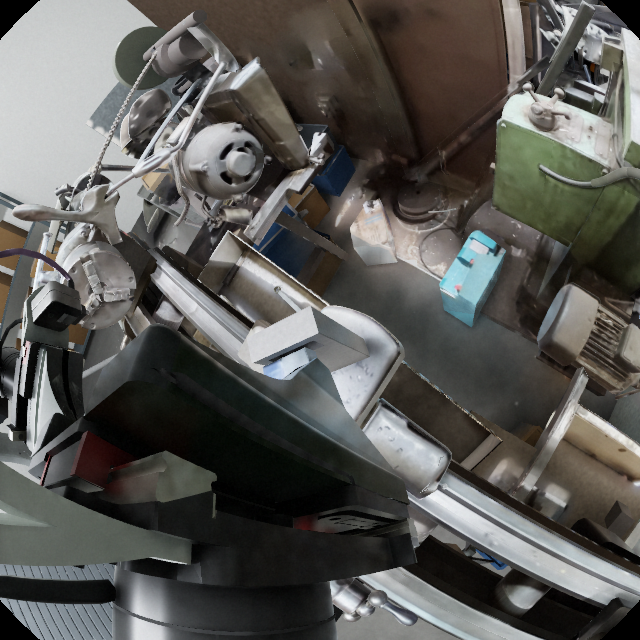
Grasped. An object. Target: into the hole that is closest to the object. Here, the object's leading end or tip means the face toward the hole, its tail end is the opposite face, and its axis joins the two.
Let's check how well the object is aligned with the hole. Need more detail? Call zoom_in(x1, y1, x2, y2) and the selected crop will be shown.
zoom_in(200, 290, 340, 430)
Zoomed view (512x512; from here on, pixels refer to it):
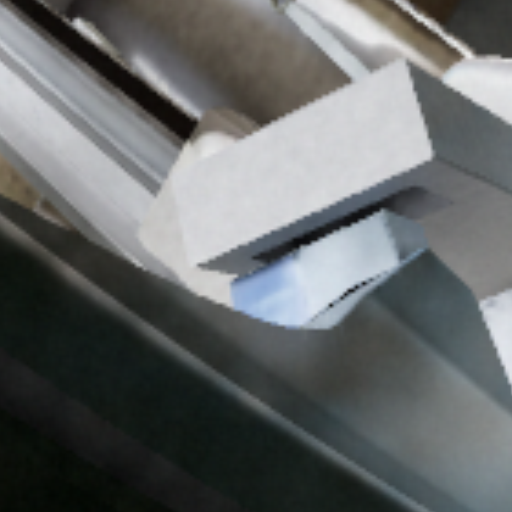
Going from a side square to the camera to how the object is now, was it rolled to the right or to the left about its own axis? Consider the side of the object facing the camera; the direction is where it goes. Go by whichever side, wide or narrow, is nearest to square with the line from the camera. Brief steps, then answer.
Across its leading end, its midline runs from (250, 286) to (404, 217)
Square to the camera, that would run from (234, 277) to (415, 229)
So it's rolled about 27° to the left
So: left
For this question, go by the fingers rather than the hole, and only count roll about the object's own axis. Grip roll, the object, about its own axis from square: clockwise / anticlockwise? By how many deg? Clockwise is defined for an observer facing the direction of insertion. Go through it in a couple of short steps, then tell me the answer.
Across its leading end, its midline runs from (250, 286) to (404, 217)
Square in the fingers, that would run from (249, 286) to (405, 217)
So it's rolled about 0°
So: 0°
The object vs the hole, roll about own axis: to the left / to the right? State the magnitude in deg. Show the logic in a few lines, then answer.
Across its leading end, its midline runs from (250, 286) to (404, 217)
Matched to the hole, that would run from (251, 287) to (403, 216)
So it's rolled about 2° to the right
So: 2° right
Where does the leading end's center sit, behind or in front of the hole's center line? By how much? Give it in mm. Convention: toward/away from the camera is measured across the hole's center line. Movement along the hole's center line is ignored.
1.3 mm in front
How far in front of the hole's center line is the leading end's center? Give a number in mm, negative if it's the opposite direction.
1.3
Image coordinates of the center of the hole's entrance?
(353, 230)
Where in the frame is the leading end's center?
(324, 253)
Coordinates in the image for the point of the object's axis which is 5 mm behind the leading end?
(332, 283)
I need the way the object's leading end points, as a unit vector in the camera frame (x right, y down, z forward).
[-0.28, -0.86, 0.41]
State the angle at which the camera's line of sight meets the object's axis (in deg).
71
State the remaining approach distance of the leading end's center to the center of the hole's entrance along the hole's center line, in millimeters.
2.8 mm
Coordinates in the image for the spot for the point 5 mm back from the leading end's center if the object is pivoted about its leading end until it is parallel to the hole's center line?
(332, 283)
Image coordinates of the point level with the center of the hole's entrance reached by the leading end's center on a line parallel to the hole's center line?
(320, 236)
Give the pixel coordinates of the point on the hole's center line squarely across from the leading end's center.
(357, 247)
